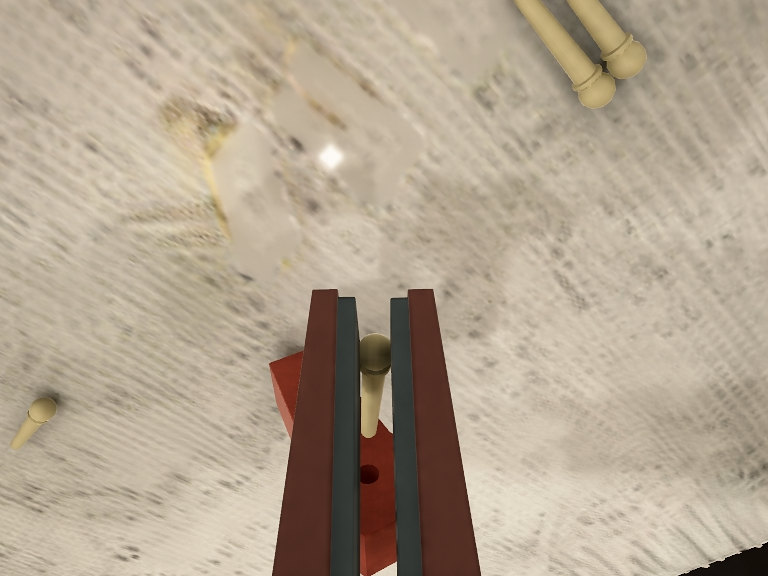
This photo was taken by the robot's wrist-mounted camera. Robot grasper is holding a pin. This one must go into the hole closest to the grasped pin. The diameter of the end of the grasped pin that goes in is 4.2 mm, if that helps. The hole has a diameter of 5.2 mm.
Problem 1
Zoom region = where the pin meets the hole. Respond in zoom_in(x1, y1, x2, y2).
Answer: zoom_in(250, 330, 450, 530)
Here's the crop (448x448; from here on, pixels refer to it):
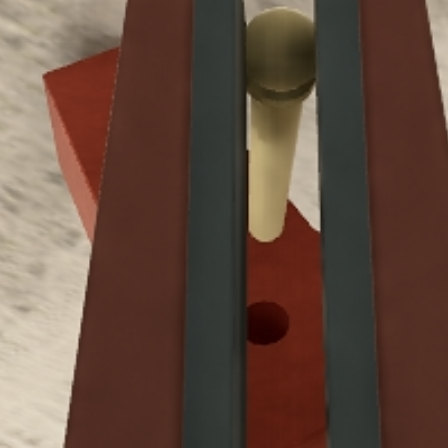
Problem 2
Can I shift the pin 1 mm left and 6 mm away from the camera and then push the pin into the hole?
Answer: Not yet. That move goes the wrong way. Swing the pin's rear end 5° left and 5° away from the camera, pivoting on its leading end. Shift the pin 1 mm left and 6 mm toward the camera. Then push it straight in.
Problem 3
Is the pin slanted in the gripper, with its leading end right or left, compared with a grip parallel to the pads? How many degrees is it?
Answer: left, 5°
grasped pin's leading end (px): (265, 231)
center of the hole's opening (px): (264, 322)
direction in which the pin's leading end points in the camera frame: [-0.07, 0.76, 0.65]
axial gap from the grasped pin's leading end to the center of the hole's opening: 7 mm
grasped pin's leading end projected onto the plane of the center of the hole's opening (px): (267, 276)
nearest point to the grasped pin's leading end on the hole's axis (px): (261, 278)
